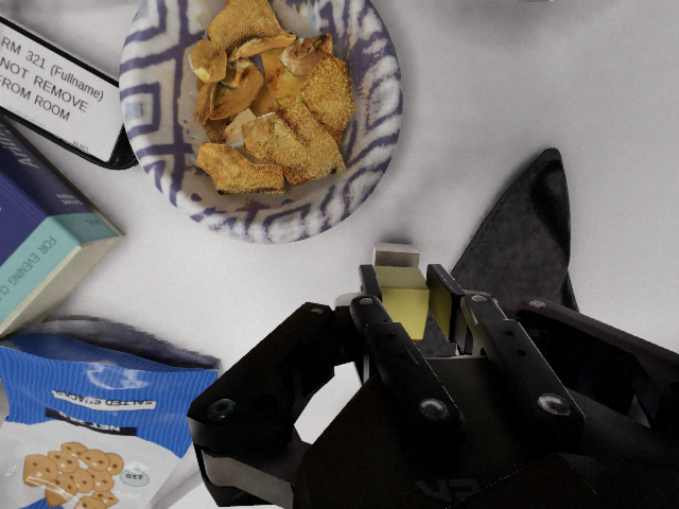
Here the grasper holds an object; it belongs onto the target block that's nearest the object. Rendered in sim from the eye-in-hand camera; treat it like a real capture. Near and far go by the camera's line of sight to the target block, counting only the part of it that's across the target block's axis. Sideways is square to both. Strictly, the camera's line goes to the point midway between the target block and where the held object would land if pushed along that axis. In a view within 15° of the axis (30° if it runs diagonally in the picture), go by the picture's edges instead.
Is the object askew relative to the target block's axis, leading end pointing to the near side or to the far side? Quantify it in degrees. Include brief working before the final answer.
Leading end at [390, 289]
20 mm back along its center line: [397, 306]
If it were straight, that would be at [395, 301]
The difference has a component of 5.1 px to the far side
At about 1.81 px/mm, that's 5.1 / 1.81 = 2.8 mm
Its rear end leans asin(2.8 / 20) = 8° that way, so its leading end points to the near side
Final answer: 8° to the near side
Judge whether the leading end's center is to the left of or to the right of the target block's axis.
Left
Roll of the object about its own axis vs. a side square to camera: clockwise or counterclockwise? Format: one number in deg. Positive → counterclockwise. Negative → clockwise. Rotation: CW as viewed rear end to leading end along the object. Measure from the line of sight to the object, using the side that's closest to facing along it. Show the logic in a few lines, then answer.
Across its leading end, its midline runs from [365, 288] to [416, 290]
Square to the camera, that would run from [366, 298] to [415, 280]
So it's rolled about 26° clockwise
Final answer: -26
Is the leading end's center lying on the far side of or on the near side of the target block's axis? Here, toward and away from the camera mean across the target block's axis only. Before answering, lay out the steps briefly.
Leading end at [390, 289], target block at [396, 269]
Gap along the axis ≈ 12.9 mm
Pushed straight on, it lands at [388, 283]
Its miss has a component of 9.1 px to the far side
Scale that way ≈ 1.57 px/mm
Offset = 9.1 / 1.57 = 5.8 mm
Final answer: Far side
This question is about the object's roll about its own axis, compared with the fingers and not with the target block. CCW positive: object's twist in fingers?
-6°
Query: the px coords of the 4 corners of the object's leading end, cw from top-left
[367, 264], [419, 267], [412, 313], [362, 310]
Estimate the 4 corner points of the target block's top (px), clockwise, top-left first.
[375, 250], [420, 253], [416, 288], [372, 285]
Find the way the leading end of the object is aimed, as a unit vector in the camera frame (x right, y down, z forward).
[-0.03, -0.34, 0.94]
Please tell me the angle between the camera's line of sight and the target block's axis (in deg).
17
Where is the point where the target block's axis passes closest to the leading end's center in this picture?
[399, 275]
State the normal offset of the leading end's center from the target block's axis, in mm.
9.7
